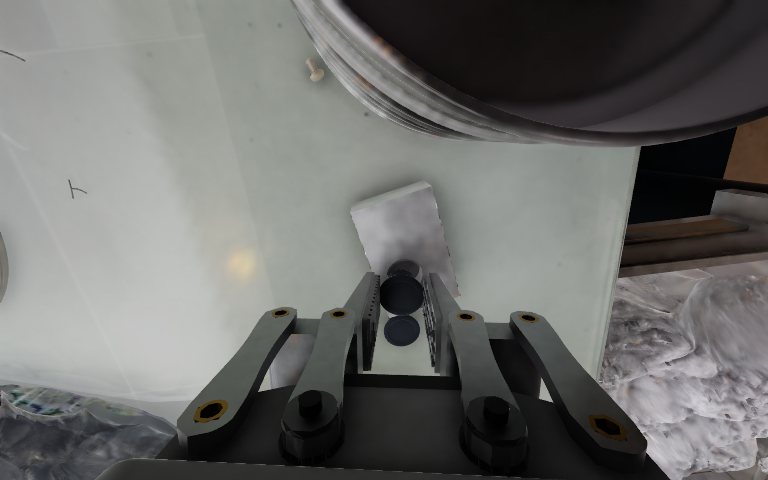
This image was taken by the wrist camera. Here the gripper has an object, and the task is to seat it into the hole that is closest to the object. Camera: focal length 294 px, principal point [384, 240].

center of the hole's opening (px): [404, 275]
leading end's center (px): [401, 281]
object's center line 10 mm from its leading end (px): [401, 289]
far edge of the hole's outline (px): [408, 290]
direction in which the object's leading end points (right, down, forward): [0.05, -0.36, 0.93]
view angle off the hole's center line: 27°
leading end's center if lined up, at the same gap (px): [405, 277]
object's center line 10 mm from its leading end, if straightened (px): [403, 289]
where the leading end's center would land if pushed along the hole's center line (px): [400, 278]
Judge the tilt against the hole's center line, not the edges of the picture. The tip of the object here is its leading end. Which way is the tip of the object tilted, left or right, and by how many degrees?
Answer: Right, 7 degrees
